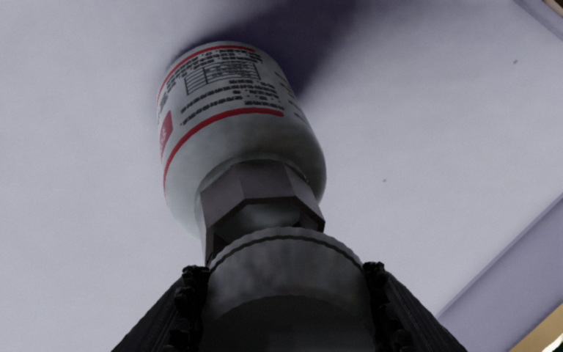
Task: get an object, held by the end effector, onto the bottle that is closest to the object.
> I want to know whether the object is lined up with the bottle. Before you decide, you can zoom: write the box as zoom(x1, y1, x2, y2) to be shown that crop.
zoom(100, 52, 400, 352)
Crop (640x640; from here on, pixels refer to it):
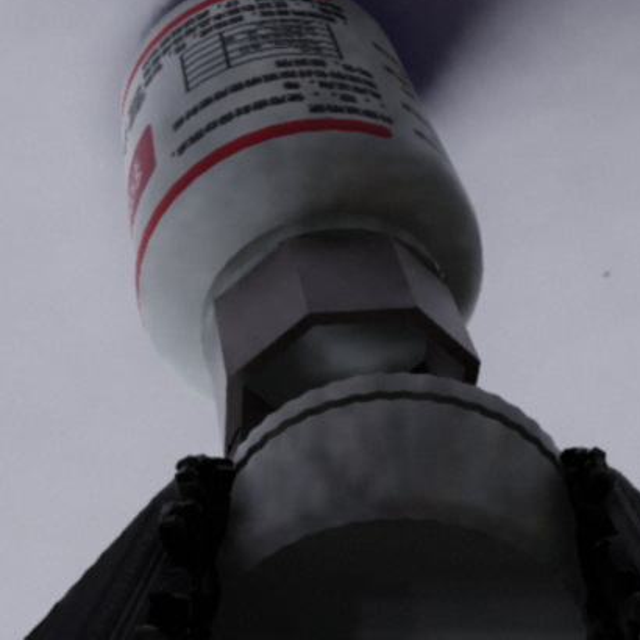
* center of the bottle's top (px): (352,410)
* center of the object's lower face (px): (398,515)
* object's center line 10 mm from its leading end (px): (399,605)
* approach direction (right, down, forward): [-0.22, -0.58, 0.79]
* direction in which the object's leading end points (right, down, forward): [0.00, -0.51, 0.86]
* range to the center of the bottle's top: 10.8 cm
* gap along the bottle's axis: 11 mm
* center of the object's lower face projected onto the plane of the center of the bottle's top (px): (370,423)
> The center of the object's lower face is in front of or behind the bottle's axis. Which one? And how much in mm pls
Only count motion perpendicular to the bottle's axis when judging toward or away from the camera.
behind, 2 mm
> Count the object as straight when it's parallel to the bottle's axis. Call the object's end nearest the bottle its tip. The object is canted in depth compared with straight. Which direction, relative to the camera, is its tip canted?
Away from the camera
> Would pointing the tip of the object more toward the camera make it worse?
No
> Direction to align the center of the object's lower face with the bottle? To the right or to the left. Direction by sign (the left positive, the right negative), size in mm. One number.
1
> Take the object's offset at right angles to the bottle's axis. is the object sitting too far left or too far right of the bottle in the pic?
too far right
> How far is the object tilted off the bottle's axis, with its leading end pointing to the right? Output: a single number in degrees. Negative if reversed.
11
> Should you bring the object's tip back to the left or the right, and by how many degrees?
The left, 11°
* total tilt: 14°
